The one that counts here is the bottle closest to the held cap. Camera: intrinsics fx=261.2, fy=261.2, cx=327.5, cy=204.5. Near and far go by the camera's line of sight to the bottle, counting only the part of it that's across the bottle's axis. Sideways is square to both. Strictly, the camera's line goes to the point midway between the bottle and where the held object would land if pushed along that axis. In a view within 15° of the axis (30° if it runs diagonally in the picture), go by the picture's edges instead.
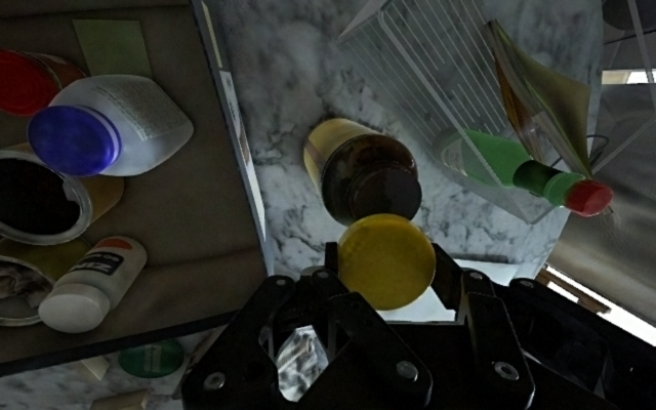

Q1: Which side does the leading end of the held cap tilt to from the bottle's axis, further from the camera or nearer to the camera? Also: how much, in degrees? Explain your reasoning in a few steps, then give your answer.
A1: If it were straight, the held cap would be seen about 43° from end-on
It's seen about 29° from end-on
Its tail end leans 43 - 29 = 14° nearer to the camera, so its leading end points further from the camera
So: Further, 14 degrees
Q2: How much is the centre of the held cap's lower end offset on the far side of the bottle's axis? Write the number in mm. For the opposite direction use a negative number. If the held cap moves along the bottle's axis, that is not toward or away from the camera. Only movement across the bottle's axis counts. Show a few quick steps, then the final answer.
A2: Leading end at [381, 257], bottle at [389, 204]
Gap along the axis ≈ 30.5 mm
Pushed straight on, it lands at [364, 232]
Its miss has a component of 6.9 px further from the camera
Scale that way ≈ 1.17 px/mm
Offset = 6.9 / 1.17 = 5.9 mm
So: +5.9
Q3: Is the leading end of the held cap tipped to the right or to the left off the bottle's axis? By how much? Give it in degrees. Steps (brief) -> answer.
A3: Leading end at [381, 257]
10 mm back along its center line: [384, 265]
If it were straight, that would be at [387, 267]
The difference has a component of 1.5 px to the left
At about 1.73 px/mm, that's 1.5 / 1.73 = 0.9 mm
Its tail end leans asin(0.9 / 10) = 5° that way, so its leading end points to the right
So: Right, 5 degrees
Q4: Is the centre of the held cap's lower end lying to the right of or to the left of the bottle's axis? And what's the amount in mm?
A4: Left, 25.8 mm
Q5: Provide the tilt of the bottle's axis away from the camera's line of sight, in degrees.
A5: 35 degrees
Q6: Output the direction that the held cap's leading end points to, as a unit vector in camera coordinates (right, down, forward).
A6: [0.03, -0.28, 0.96]
